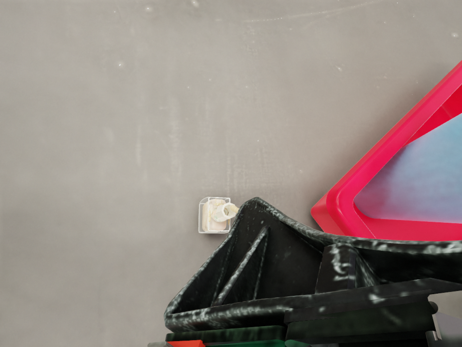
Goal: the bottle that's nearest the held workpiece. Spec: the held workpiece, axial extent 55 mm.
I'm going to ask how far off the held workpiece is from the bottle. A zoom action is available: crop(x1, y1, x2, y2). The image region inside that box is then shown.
crop(180, 160, 280, 260)
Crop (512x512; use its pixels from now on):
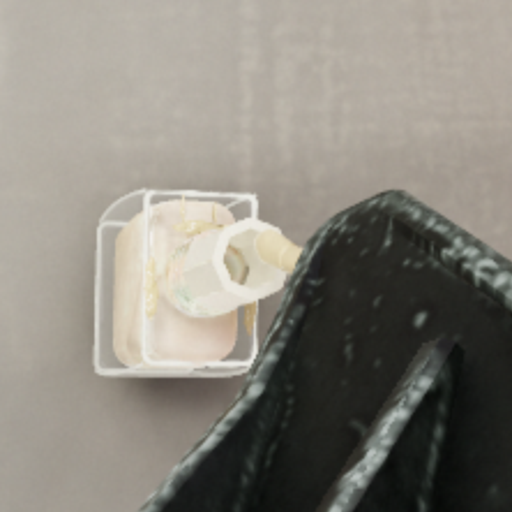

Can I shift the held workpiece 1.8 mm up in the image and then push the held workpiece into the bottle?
No. That move goes the wrong way. Swing the held workpiece's tail end 21° up in the image, pivoting on its leading end. Move the held workpiece 1.8 mm down in the image. Then push it straight in.
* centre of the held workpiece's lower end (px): [260, 241]
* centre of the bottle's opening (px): [252, 259]
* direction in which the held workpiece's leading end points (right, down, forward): [-0.41, -0.12, 0.91]
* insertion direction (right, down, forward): [-0.29, 0.22, 0.93]
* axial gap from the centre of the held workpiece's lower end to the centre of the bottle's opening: 3.2 mm
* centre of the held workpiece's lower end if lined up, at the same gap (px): [259, 256]
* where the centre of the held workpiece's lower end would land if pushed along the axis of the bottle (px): [253, 244]
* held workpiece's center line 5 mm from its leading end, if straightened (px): [271, 237]
